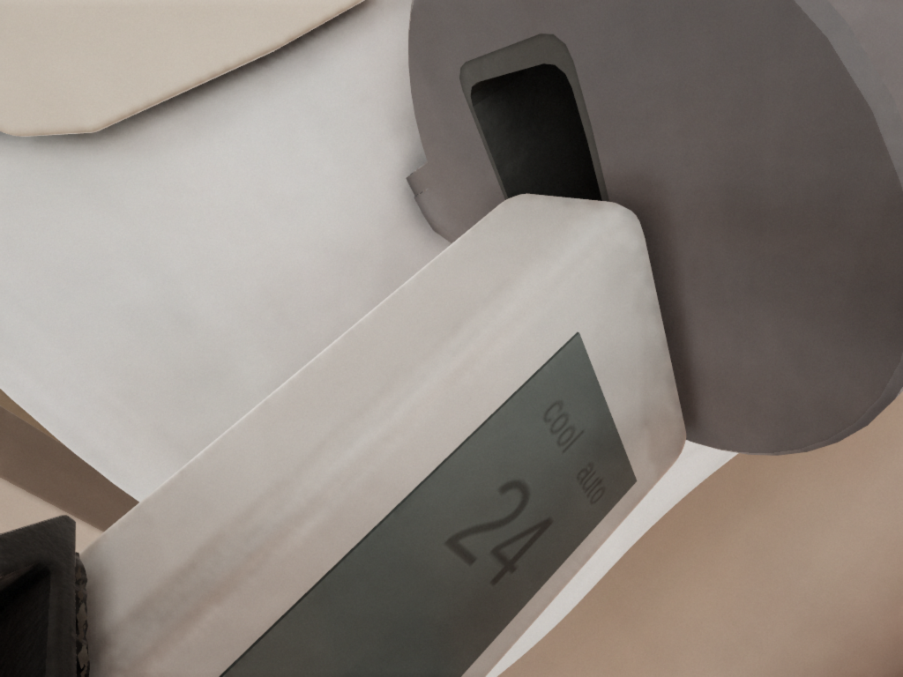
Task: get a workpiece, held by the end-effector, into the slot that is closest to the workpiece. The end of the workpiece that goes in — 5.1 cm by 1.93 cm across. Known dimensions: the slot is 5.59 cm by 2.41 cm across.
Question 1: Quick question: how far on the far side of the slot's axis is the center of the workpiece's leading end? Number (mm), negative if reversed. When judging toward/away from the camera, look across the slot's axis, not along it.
-6

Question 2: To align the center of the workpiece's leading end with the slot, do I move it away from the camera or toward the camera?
away

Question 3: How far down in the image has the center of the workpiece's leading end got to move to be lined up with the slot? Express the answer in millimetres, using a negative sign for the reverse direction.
-16

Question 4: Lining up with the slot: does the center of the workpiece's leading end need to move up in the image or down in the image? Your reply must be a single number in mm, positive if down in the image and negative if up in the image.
-16

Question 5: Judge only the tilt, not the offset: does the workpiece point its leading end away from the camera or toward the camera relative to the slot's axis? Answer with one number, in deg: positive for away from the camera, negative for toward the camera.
1

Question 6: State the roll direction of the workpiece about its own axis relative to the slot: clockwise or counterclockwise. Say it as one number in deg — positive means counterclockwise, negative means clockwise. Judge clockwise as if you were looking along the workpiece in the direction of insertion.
-2

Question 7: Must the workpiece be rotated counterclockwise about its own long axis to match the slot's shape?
yes
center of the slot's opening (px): (562,245)
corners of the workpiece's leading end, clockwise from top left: (531,187), (647,197), (694,438), (607,391)
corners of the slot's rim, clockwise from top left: (464,85), (566,57), (646,381), (561,335)
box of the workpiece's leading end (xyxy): [531, 187, 694, 438]
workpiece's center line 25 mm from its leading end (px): (506,439)
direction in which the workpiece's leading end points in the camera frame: [0.73, -0.65, 0.19]
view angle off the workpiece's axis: 62°
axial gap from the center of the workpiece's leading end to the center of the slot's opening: 5 mm
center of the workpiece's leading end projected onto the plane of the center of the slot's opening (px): (642,308)
